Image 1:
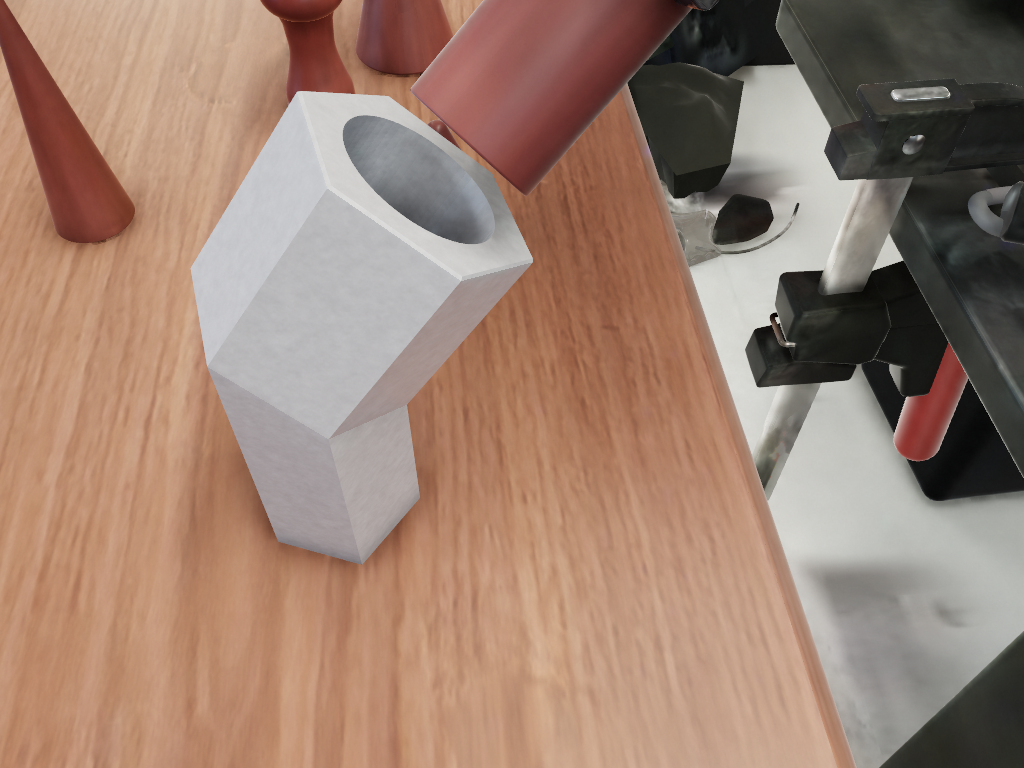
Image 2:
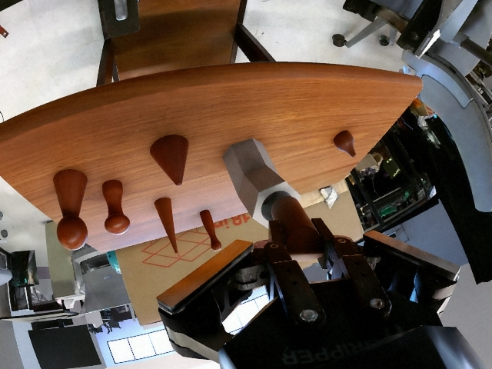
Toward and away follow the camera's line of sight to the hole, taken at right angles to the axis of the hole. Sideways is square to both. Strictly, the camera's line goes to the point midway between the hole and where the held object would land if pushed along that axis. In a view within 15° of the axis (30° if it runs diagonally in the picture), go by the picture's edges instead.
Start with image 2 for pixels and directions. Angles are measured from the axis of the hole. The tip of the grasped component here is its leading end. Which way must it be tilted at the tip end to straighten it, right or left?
left
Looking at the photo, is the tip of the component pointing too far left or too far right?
It's pointing too far right.
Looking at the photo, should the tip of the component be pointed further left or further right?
It should be pointed further left.
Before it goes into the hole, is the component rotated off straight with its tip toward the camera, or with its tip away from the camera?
It's rotated with its tip away from the camera.
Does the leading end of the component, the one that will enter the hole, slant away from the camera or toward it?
away
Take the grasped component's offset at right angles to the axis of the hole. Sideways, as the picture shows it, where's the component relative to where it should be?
Too far right
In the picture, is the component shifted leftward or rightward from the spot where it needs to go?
It's shifted rightward.
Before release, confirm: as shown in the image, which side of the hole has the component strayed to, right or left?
Right
